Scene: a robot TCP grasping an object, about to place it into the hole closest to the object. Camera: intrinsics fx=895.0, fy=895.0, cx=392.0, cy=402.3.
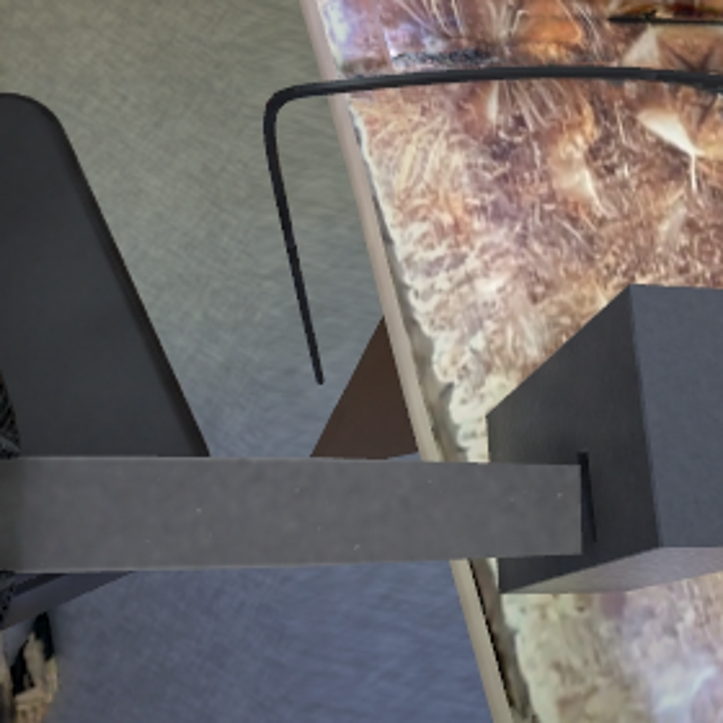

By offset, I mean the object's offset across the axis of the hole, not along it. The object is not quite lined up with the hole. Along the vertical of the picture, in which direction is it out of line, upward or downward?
Downward

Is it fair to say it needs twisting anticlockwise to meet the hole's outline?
Yes

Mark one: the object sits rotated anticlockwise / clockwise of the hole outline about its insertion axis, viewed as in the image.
clockwise

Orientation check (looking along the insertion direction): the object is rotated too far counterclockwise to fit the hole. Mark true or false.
False
